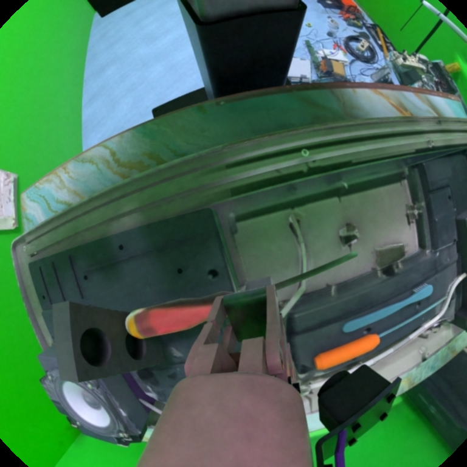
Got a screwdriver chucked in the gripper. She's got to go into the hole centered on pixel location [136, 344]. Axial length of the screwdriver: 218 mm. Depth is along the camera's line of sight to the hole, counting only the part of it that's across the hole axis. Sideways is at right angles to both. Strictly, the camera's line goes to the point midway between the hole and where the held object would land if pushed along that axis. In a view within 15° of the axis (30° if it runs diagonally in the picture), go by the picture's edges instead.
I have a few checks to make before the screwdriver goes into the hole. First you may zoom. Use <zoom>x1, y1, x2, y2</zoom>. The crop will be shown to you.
<zoom>70, 290, 200, 420</zoom>
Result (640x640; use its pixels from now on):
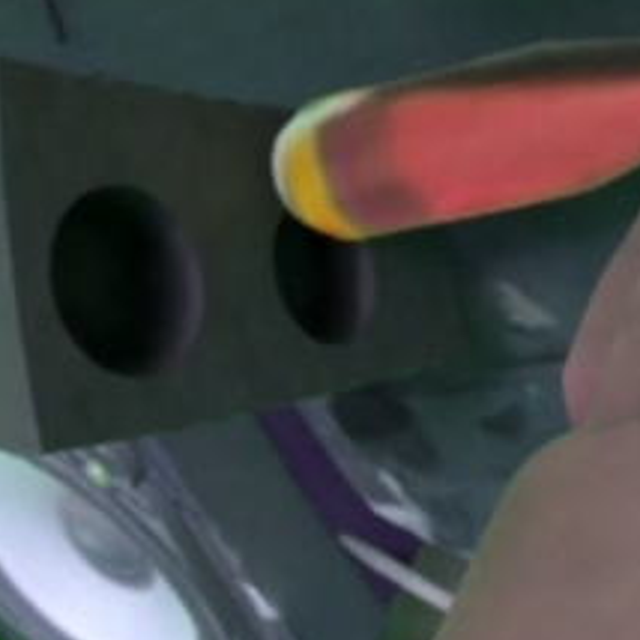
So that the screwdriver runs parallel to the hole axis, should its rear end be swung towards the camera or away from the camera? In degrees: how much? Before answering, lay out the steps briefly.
Leading end at (307, 174)
50 mm back along its center line: (534, 129)
If it were straight, that would be at (535, 134)
The difference has a component of 0.9 px away from the camera
At about 2.29 px/mm, that's 0.9 / 2.29 = 0.4 mm
Its rear end leans asin(0.4 / 50) = 0° that way
=> 0 degrees
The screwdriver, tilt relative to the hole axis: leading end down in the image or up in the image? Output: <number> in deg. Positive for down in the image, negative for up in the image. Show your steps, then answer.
Leading end at (307, 174)
50 mm back along its center line: (534, 129)
If it were straight, that would be at (535, 134)
The difference has a component of 4.8 px up in the image
At about 5.66 px/mm, that's 4.8 / 5.66 = 0.8 mm
Its rear end leans asin(0.8 / 50) = 1° that way, so its leading end points down in the image
=> 1
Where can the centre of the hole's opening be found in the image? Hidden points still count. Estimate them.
(326, 269)
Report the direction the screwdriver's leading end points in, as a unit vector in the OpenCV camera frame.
[-0.95, 0.30, 0.05]
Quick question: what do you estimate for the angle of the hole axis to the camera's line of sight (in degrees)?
54 degrees
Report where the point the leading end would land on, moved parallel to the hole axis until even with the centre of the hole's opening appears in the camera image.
(303, 175)
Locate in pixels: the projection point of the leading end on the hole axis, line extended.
(331, 268)
